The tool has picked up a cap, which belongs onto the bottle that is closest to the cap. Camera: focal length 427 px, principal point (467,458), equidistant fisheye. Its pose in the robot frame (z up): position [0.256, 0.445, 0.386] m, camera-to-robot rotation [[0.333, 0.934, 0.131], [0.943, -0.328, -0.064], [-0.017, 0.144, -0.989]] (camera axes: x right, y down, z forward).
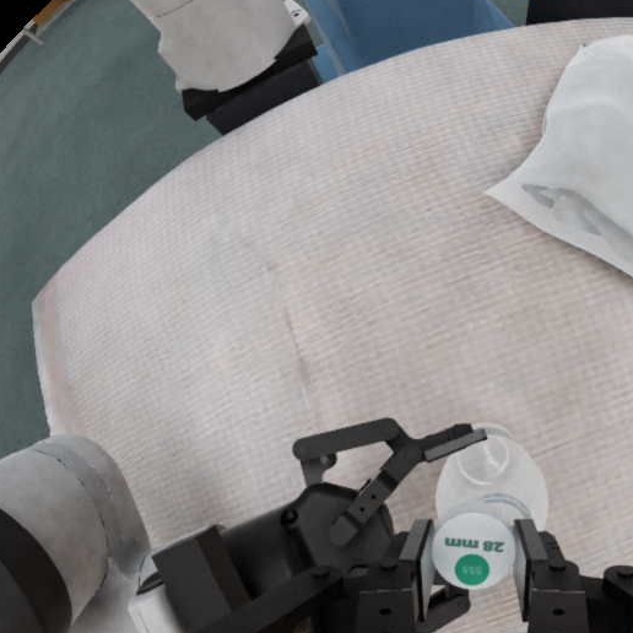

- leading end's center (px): (473,539)
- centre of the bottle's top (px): (498,542)
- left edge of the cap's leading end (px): (433,542)
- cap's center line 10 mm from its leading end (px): (473,548)
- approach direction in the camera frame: [0.02, -0.14, 0.99]
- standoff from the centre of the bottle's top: 4 mm
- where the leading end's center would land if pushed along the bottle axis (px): (473,536)
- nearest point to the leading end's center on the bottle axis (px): (499,546)
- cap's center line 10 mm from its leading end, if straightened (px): (473,548)
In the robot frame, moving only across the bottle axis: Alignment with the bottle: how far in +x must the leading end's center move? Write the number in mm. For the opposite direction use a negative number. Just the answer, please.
6
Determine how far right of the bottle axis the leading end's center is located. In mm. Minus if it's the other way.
-10
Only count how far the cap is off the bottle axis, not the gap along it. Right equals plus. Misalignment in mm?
-10 mm
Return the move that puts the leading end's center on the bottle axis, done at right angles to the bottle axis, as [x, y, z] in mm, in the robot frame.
[5.7, 8.4, 0.0]
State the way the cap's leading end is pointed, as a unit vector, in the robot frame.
[0.00, -0.01, -1.00]
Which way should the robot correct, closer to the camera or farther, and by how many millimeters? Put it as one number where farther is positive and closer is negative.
+3 mm
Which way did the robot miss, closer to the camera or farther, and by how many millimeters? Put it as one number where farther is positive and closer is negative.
-3 mm
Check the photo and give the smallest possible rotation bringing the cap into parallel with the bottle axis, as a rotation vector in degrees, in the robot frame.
[0, 0, 0]
